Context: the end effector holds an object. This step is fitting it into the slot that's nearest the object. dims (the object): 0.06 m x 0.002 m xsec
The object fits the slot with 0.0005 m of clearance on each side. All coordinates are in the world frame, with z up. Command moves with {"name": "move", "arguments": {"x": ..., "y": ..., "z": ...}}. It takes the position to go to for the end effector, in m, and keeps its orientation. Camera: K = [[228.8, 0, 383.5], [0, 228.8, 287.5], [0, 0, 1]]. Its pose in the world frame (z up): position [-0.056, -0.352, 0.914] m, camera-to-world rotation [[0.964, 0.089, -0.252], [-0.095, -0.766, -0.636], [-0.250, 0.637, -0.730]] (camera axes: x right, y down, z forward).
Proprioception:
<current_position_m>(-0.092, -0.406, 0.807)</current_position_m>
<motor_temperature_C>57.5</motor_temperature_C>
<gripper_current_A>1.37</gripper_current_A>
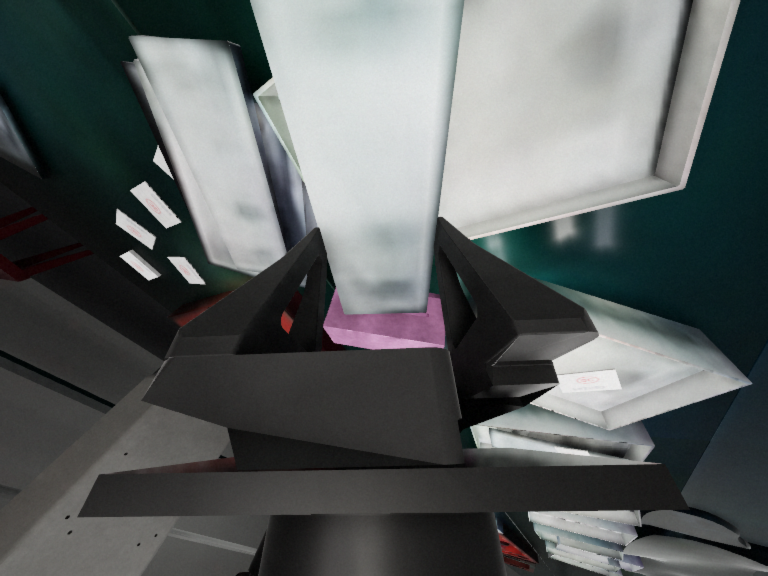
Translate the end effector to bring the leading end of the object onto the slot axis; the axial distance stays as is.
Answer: {"name": "move", "arguments": {"x": -0.091, "y": -0.404, "z": 0.801}}
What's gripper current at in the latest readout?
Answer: 1.37 A
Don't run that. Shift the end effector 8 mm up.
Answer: {"name": "move", "arguments": {"x": -0.092, "y": -0.406, "z": 0.815}}
